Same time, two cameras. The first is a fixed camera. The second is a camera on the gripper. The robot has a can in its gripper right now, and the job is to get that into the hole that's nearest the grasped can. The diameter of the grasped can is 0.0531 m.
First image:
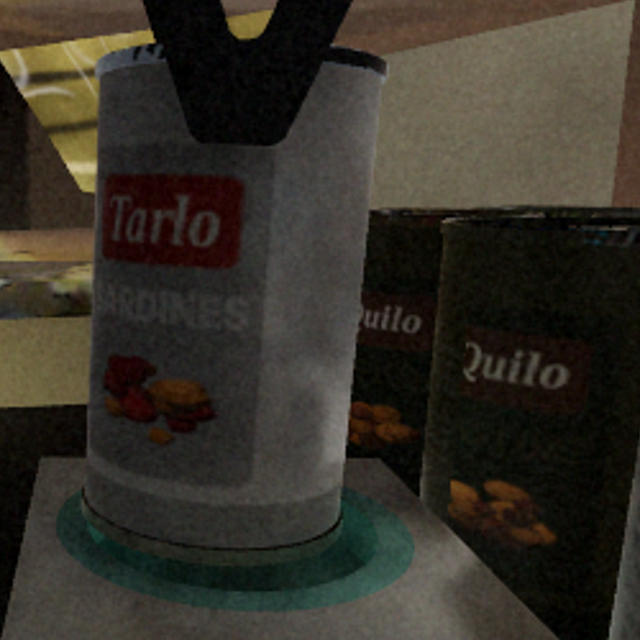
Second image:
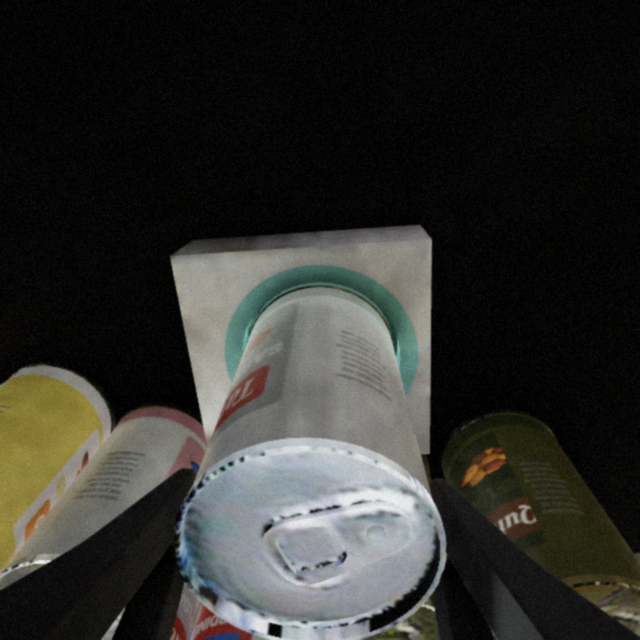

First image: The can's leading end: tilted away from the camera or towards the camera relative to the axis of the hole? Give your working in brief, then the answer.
If it were straight, the can would be seen about 67° from end-on
It's seen about 69° from end-on
Its rear end leans 69 - 67 = 2° away from the camera, so its leading end points towards the camera
Answer: Towards
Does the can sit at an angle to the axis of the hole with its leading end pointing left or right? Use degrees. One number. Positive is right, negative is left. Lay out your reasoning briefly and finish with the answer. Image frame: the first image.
Leading end at [208, 509]
50 mm back along its center line: [224, 269]
If it were straight, that would be at [216, 269]
The difference has a component of 7.9 px right
At about 5.17 px/mm, that's 7.9 / 5.17 = 1.5 mm
Its rear end leans asin(1.5 / 50) = 2° that way, so its leading end points left
Answer: -2
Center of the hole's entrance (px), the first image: [228, 521]
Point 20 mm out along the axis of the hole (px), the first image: [232, 429]
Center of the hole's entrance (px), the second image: [320, 358]
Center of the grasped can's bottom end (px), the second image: [320, 351]
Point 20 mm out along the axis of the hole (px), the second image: [317, 385]
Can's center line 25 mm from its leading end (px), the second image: [318, 387]
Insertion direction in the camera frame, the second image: [0.05, -0.37, 0.93]
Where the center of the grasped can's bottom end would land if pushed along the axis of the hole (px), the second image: [320, 348]
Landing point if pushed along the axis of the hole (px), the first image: [208, 520]
